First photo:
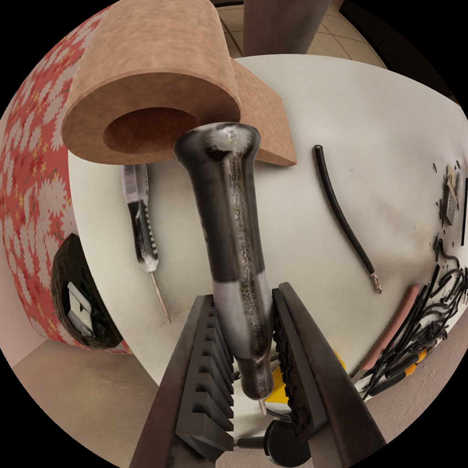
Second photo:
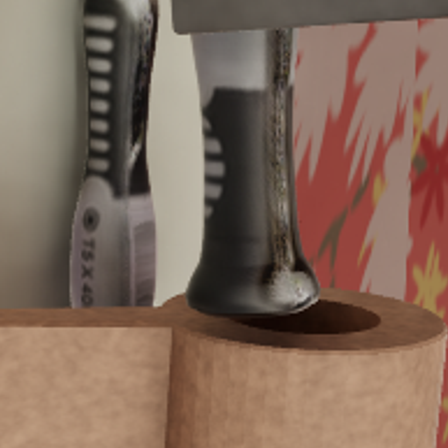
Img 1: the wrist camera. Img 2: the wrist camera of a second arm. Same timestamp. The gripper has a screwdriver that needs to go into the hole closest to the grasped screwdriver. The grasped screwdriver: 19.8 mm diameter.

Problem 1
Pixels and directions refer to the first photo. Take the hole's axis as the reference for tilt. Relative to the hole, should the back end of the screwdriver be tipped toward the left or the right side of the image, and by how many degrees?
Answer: Toward the left side, 3 degrees
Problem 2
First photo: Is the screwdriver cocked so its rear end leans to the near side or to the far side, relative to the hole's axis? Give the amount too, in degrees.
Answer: Far side, 6°
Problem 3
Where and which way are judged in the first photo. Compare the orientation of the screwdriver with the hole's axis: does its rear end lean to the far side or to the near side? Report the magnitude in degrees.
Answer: Far side, 6°
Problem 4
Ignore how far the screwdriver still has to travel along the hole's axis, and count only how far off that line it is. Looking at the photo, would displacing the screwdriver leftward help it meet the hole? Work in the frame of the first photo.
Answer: Yes
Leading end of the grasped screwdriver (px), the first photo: (215, 134)
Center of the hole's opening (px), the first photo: (151, 135)
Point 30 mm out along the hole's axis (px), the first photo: (167, 258)
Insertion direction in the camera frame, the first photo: [-0.14, -0.98, -0.13]
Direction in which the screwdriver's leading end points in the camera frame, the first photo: [-0.16, -0.96, -0.24]
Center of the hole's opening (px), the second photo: (301, 315)
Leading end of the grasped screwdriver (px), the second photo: (253, 309)
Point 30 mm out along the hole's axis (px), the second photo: (317, 118)
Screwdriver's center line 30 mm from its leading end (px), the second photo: (245, 102)
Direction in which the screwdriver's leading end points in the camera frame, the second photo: [0.08, 0.96, 0.28]
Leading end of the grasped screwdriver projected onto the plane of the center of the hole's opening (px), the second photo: (251, 333)
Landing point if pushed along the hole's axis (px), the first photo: (213, 121)
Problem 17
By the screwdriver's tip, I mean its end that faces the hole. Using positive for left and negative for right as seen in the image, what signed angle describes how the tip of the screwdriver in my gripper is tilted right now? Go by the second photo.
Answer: -6°
